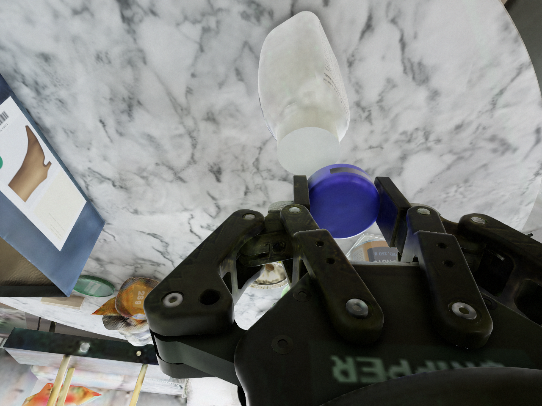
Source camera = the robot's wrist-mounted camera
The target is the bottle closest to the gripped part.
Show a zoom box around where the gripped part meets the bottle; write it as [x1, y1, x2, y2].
[240, 50, 430, 240]
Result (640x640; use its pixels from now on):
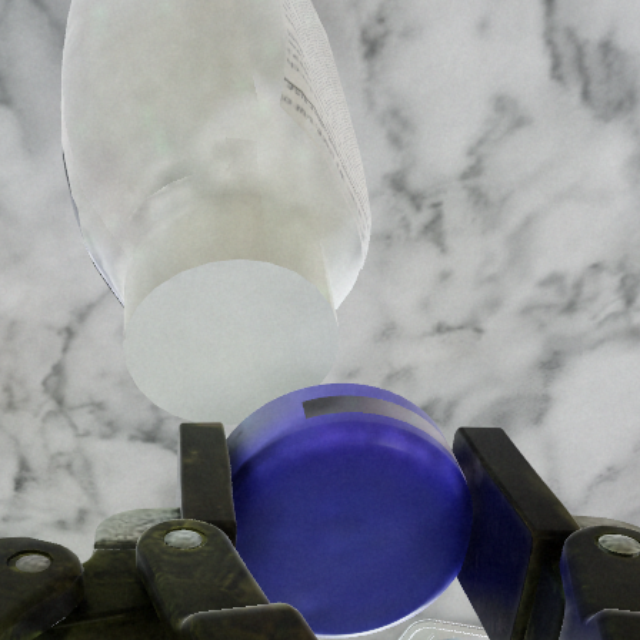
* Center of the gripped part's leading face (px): (328, 488)
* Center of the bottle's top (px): (230, 348)
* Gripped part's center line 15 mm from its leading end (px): (341, 537)
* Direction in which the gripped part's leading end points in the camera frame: [0.05, -0.53, 0.85]
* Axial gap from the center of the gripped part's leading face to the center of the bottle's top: 19.9 mm
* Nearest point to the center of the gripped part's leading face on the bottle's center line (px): (237, 429)
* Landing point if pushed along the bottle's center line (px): (315, 407)
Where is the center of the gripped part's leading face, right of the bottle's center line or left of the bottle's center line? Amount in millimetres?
Right, 13.3 mm
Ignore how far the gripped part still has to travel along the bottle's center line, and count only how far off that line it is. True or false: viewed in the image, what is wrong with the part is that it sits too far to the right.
True
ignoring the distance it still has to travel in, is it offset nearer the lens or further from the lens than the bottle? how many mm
further from the lens, 16.2 mm
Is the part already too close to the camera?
No
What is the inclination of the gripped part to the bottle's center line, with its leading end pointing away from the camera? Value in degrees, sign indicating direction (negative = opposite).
16
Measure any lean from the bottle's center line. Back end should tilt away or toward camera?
away
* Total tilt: 17°
